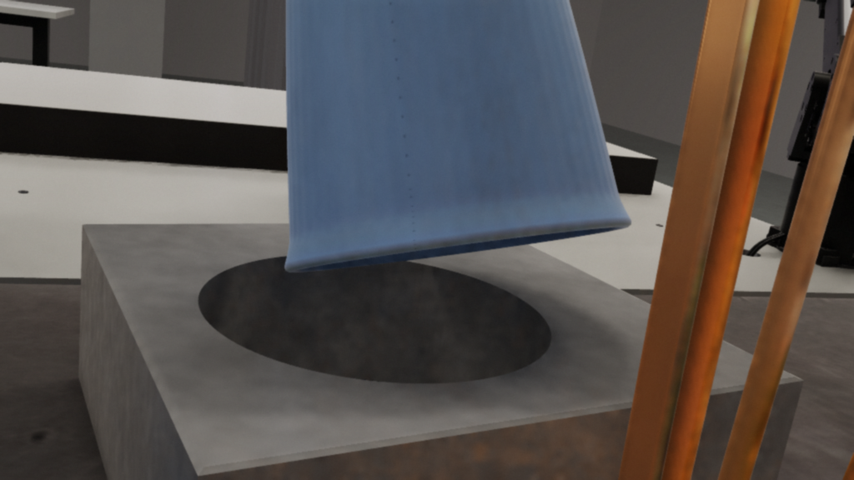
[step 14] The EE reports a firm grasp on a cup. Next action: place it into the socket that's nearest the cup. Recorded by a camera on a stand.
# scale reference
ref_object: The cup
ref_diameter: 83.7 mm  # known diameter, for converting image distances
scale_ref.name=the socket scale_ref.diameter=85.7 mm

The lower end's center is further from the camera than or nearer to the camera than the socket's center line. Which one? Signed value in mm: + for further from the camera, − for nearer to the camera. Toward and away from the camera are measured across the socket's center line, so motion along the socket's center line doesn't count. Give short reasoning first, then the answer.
Lower end at (457, 250), socket at (378, 306)
Gap along the axis ≈ 16.3 mm
Pushed straight in, it lands at (448, 312)
Its miss has a component of 3.0 px further from the camera
Scale that way ≈ 1.36 px/mm
Offset = 3.0 / 1.36 = 2.2 mm
Answer: +2.2

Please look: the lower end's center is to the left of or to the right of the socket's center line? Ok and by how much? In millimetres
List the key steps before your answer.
Lower end at (457, 250), socket at (378, 306)
Gap along the axis ≈ 16.3 mm
Pushed straight in, it lands at (448, 312)
Its miss has a component of 70.2 px to the right
Scale that way ≈ 4.03 px/mm
Offset = 70.2 / 4.03 = 17.4 mm
Answer: 17.4 mm right

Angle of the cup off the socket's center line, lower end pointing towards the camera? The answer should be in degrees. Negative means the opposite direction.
+17

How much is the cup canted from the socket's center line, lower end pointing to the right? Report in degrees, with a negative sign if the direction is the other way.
+15
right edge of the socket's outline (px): (550, 329)
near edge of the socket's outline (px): (359, 379)
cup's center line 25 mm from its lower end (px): (443, 149)
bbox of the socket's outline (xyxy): [198, 254, 550, 383]
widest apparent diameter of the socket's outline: 355 px
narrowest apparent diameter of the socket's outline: 123 px
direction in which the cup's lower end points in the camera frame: [0.13, 0.99, -0.04]
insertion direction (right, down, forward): [-0.13, 0.96, 0.25]
